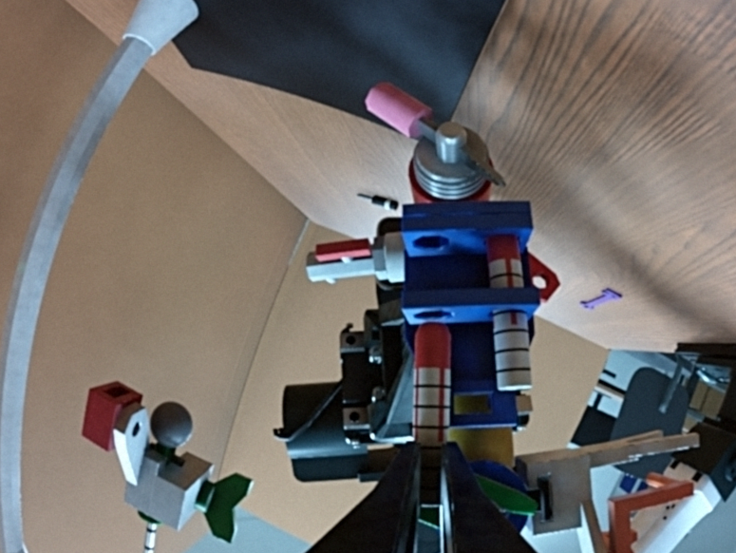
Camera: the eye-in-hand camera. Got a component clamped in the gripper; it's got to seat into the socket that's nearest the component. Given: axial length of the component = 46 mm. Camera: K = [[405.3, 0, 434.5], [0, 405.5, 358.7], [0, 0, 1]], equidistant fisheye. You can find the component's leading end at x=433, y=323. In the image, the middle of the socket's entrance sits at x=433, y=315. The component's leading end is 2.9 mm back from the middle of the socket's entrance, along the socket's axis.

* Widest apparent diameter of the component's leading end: 30 px
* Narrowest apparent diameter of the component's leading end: 7 px
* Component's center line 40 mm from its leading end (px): x=430, y=479
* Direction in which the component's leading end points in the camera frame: [0.02, -0.99, 0.13]
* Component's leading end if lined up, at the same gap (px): x=434, y=326
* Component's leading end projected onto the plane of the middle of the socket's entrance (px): x=432, y=312
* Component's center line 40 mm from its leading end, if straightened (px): x=439, y=479
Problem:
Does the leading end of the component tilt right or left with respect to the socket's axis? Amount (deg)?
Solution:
Right, 4°
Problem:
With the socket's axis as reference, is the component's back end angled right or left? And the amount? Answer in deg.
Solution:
Left, 4°
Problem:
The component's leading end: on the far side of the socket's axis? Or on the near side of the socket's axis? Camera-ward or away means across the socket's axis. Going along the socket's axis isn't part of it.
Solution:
Near side
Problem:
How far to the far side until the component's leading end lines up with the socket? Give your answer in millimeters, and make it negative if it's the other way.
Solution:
3.0
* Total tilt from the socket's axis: 4°
